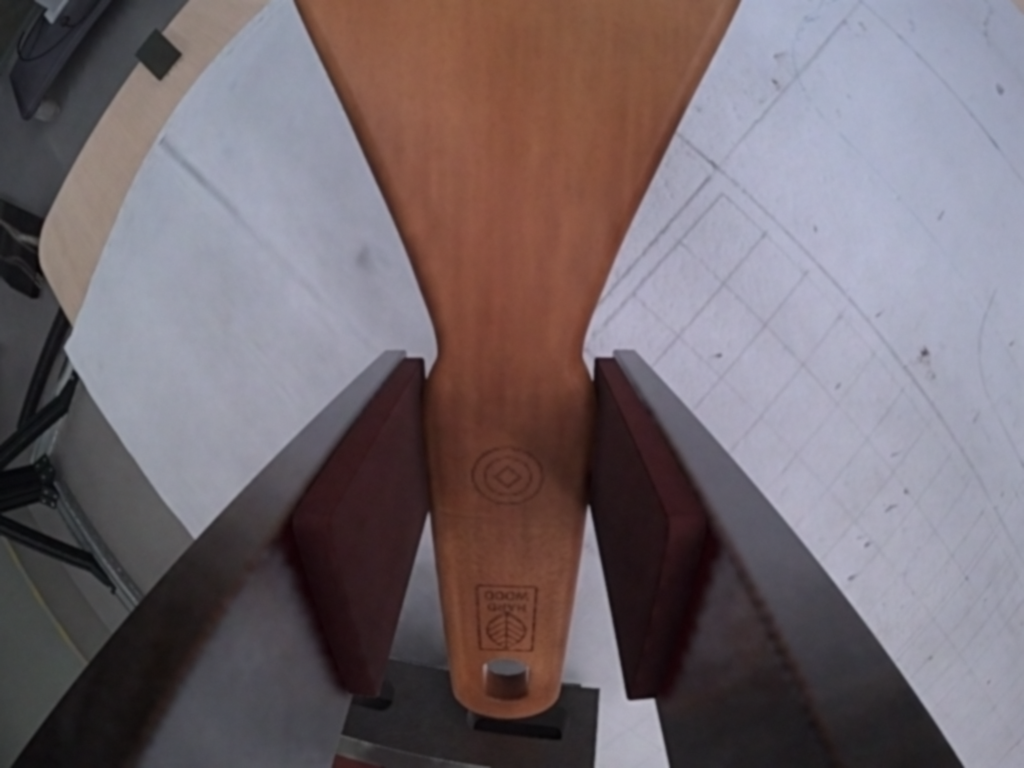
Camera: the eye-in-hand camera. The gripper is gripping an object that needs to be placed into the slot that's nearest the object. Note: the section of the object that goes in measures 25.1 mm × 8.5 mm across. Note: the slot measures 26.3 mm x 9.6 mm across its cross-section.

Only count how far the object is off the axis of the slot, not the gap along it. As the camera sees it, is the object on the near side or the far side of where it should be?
the far side
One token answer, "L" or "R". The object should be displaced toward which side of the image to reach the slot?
R
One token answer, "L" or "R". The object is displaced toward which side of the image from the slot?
L
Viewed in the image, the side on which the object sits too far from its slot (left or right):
Left
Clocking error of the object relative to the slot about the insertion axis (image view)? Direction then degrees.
CCW 6 deg
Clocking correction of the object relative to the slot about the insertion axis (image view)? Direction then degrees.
CW 6 deg
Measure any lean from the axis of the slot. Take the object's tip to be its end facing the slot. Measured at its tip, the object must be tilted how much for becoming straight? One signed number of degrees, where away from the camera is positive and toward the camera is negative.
+10°
